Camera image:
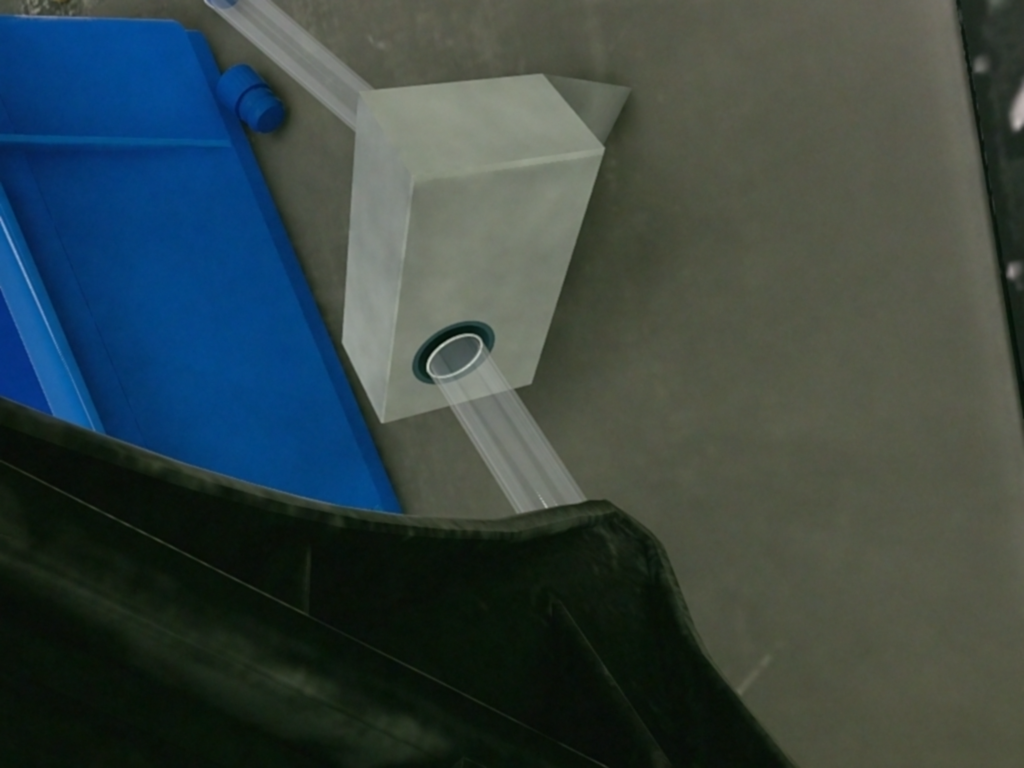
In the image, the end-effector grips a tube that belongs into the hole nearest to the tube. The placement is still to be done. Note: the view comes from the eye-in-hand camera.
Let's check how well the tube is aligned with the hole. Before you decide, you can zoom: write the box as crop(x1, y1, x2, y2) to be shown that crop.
crop(320, 280, 630, 590)
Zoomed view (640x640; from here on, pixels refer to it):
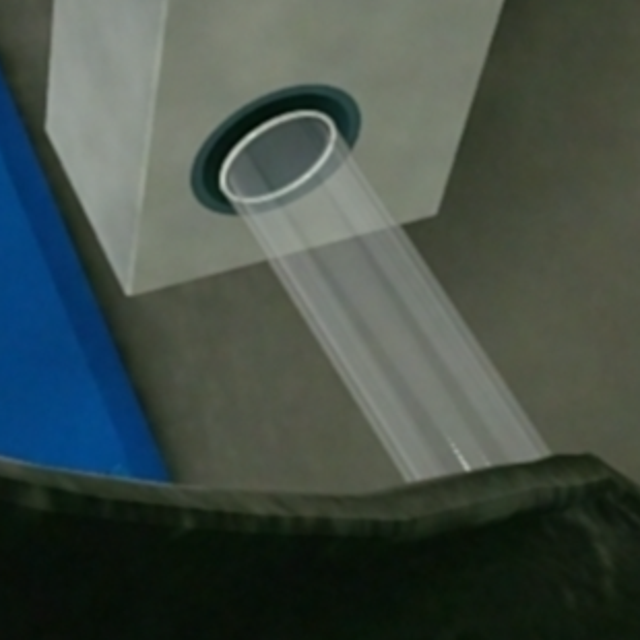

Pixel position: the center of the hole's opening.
[277, 151]

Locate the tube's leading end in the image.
[277, 156]

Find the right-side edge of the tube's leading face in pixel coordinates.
[332, 122]

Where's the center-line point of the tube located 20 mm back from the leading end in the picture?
[381, 317]

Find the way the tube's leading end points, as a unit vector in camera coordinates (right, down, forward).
[-0.49, -0.73, 0.47]

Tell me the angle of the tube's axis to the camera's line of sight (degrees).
58.5°

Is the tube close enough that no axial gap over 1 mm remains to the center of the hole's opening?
yes

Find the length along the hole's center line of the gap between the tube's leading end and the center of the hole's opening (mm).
0.8 mm

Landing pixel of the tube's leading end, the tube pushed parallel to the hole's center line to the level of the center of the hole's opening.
[274, 150]

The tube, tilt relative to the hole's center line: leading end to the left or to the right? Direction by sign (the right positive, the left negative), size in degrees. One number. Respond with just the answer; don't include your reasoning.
-2.5

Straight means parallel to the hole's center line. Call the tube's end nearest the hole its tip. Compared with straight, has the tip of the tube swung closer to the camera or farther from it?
closer

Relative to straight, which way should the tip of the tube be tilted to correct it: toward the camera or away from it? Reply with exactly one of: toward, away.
away

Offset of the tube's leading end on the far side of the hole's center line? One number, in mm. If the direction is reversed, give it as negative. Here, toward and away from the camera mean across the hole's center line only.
-0.4

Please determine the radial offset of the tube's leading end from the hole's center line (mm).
0.5 mm
